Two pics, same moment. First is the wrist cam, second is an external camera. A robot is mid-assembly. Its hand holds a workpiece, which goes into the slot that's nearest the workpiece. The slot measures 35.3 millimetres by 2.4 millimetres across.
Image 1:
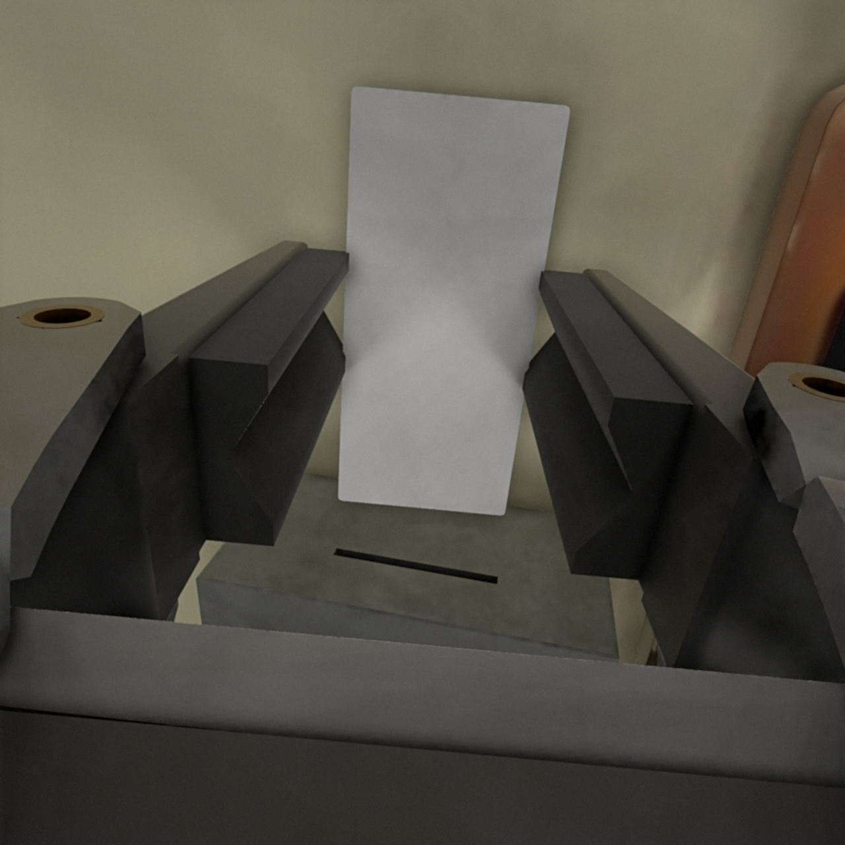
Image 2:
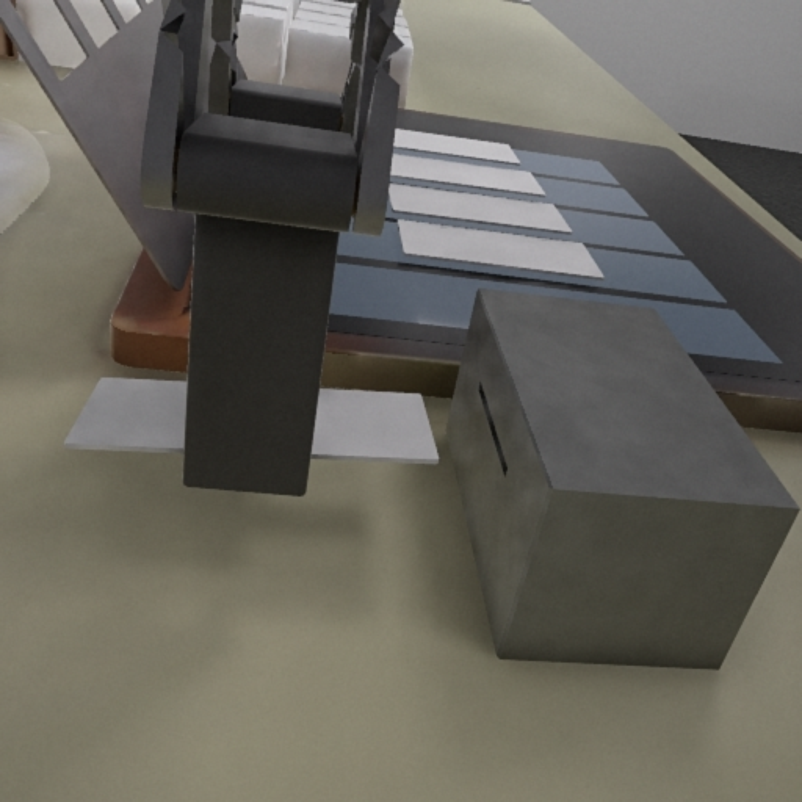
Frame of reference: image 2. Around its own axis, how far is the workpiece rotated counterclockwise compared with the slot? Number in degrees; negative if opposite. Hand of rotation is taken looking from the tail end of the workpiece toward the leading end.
8

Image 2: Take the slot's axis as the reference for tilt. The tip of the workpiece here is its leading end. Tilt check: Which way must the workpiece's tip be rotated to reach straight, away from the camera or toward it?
The tip must be rotated 2° away from the camera.

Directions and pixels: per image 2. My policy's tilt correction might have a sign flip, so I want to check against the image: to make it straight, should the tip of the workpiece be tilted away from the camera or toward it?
The tip should be tilted away from the camera.
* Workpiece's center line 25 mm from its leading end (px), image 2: (316, 421)
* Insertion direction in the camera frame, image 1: [-0.07, 0.89, 0.45]
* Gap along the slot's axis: 14.0 mm
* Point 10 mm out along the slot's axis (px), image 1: (417, 527)
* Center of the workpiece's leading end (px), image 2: (429, 426)
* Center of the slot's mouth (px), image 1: (414, 565)
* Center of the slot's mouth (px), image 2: (491, 425)
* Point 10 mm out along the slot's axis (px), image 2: (448, 421)
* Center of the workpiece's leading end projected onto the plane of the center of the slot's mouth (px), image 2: (490, 431)
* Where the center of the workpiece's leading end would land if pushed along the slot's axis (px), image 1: (417, 560)
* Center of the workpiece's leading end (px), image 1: (421, 506)

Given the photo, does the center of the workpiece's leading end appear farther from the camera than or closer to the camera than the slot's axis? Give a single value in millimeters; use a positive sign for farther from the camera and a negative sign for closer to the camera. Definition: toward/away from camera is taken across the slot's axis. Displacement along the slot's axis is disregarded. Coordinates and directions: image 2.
1.1

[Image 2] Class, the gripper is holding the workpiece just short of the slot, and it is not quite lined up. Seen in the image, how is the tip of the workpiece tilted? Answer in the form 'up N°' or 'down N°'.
up 2°

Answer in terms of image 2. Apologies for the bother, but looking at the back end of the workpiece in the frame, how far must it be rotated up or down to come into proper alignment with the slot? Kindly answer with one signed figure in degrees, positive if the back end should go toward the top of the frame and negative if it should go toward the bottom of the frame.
+2°
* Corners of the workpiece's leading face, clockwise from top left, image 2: (421, 393), (439, 459), (438, 464), (420, 398)

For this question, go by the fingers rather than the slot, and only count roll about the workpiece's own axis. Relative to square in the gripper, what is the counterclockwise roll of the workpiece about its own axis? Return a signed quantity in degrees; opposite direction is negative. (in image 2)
0
